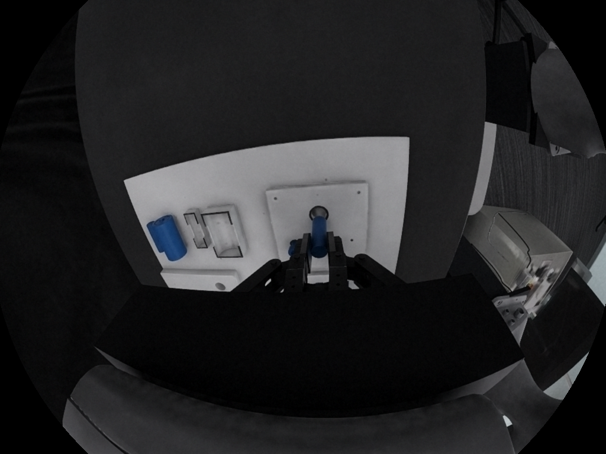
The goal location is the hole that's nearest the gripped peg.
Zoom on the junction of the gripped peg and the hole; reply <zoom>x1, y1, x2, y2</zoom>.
<zoom>280, 170, 380, 270</zoom>
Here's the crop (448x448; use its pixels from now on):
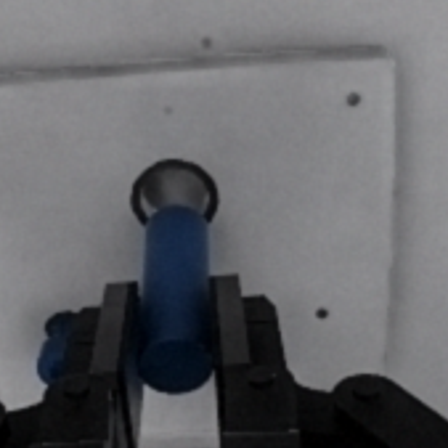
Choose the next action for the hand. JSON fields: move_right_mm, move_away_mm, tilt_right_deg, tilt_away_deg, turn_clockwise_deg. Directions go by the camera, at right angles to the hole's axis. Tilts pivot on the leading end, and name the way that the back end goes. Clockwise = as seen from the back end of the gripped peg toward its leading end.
{"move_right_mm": -0.7, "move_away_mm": -5.2, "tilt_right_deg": 0, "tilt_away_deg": -4, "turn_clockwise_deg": 0}
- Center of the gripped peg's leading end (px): (177, 231)
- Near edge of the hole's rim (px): (174, 168)
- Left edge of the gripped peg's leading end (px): (144, 231)
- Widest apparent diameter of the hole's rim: 69 px
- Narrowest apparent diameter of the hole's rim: 60 px
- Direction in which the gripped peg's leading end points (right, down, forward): [0.07, -0.58, 0.81]
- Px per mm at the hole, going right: 4.0
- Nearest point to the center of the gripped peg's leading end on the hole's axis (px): (174, 213)
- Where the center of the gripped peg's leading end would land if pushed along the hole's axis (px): (177, 217)
